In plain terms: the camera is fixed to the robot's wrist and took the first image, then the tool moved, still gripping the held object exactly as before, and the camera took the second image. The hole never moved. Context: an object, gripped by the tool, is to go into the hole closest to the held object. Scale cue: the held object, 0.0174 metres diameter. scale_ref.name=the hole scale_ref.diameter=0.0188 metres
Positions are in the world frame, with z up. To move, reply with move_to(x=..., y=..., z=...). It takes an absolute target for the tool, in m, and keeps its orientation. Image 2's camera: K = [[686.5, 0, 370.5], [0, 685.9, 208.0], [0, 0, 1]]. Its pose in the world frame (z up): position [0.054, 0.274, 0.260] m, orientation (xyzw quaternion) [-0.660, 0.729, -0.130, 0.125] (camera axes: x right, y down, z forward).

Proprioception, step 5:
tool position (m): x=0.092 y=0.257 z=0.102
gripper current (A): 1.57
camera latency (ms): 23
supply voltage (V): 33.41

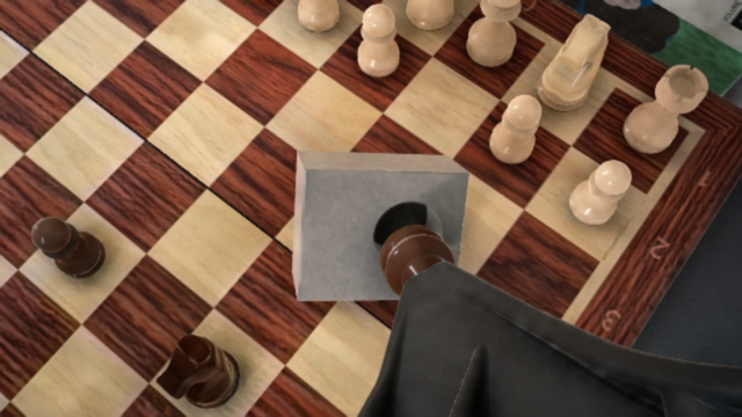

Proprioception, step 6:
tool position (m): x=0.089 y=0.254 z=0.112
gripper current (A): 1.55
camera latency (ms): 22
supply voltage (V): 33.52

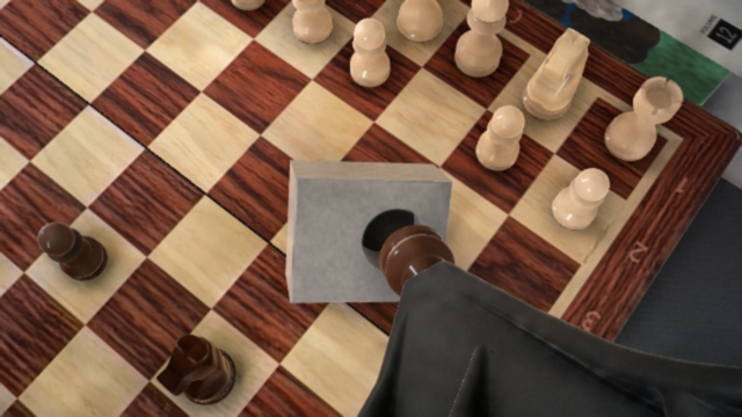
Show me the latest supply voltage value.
33.52 V
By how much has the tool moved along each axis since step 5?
x=-0.003 y=-0.003 z=0.010
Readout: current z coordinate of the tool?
0.112
